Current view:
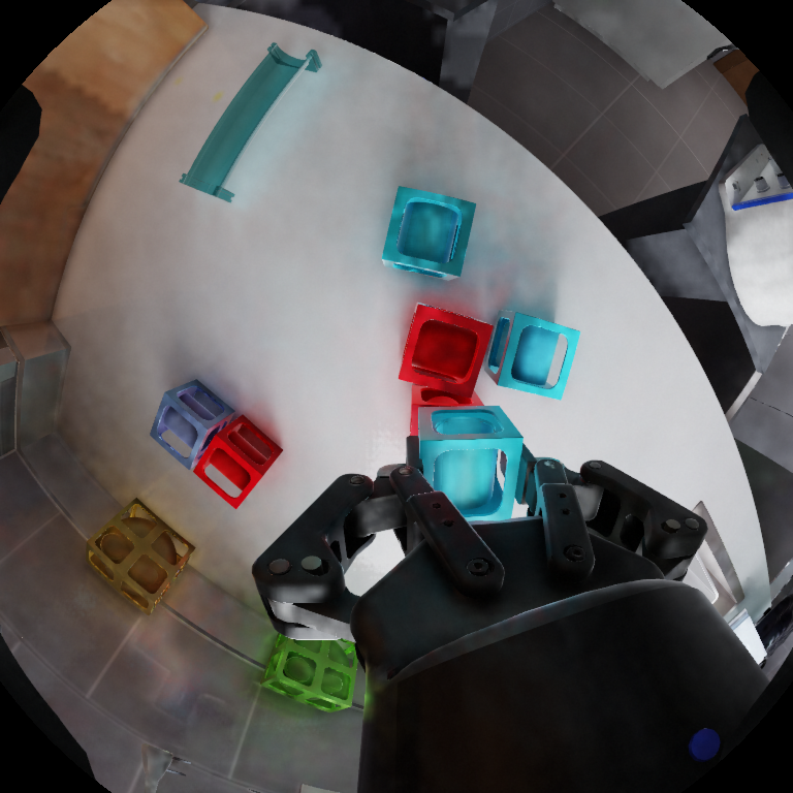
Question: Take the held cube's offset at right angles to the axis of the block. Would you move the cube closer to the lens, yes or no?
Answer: No
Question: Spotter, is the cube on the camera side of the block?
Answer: Yes
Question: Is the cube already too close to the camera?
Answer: Yes
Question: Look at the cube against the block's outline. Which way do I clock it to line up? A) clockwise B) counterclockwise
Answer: A
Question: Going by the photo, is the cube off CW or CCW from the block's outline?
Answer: It's off 2° CCW.
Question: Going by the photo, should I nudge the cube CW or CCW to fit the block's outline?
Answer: Nudge it 2° CW.
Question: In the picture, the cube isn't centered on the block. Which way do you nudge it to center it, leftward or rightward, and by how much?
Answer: Leftward, 5.6 mm
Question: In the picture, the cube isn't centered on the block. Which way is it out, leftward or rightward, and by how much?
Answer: Rightward, 5.6 mm
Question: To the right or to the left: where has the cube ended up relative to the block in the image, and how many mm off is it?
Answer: To the right, 5.6 mm
